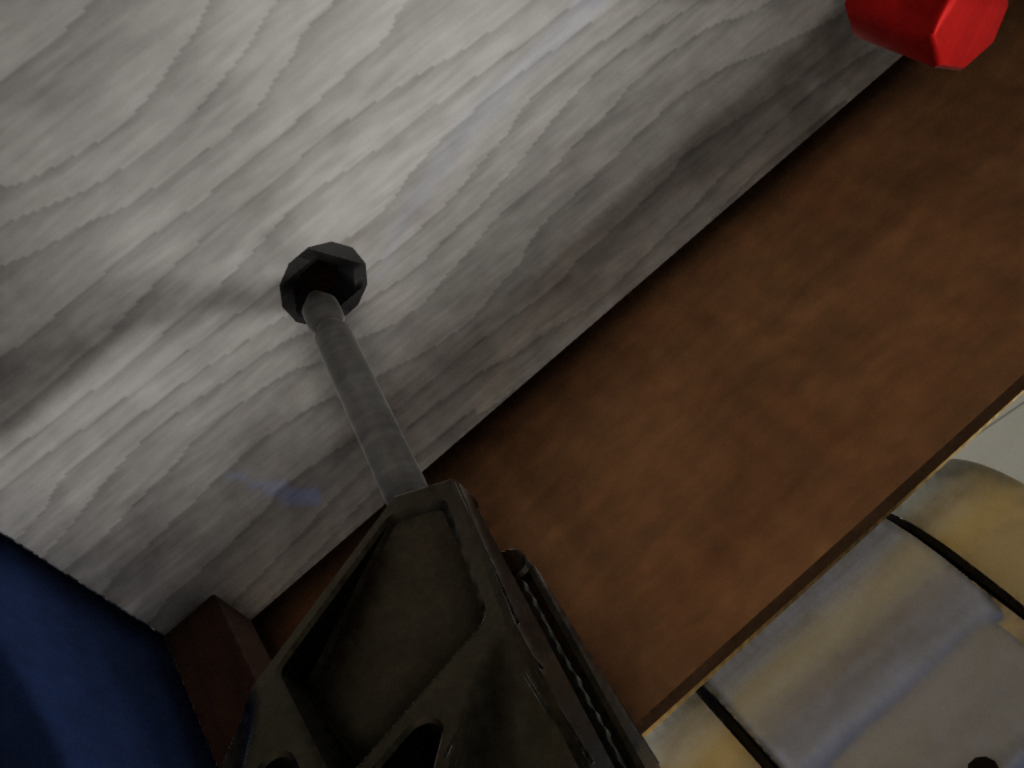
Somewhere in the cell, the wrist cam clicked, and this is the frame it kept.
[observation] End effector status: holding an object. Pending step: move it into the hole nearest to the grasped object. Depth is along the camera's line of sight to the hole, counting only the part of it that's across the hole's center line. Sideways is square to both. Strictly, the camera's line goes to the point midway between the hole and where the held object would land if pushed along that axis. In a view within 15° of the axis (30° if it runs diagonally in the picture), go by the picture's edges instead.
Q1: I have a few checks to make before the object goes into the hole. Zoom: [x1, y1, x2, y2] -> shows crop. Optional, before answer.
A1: [180, 180, 480, 480]
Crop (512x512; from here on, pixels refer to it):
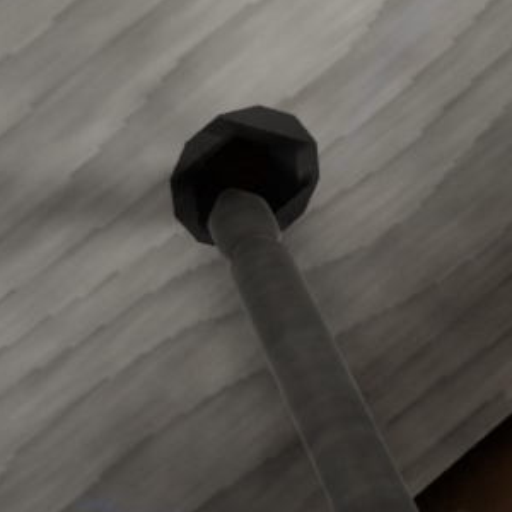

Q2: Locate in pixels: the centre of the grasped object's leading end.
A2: (229, 197)

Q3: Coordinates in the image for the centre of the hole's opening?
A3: (246, 179)

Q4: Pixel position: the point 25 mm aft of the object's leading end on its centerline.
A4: (344, 443)

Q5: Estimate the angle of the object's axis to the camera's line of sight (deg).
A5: 36 degrees

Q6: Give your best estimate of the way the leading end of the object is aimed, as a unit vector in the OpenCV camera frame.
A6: [-0.38, -0.59, 0.71]

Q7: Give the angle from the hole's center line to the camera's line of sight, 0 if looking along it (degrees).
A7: 34 degrees

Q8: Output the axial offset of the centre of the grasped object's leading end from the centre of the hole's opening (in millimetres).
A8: 1.0 mm

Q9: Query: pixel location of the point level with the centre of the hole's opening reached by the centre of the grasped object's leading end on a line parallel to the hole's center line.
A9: (223, 190)

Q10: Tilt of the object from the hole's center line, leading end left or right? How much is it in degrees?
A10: Right, 9 degrees

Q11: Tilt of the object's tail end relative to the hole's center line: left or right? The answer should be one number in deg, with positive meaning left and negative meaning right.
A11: 9

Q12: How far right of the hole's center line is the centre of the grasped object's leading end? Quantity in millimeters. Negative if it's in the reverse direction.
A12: -1.6

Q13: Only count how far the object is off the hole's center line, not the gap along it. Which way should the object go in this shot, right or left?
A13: It should go right.
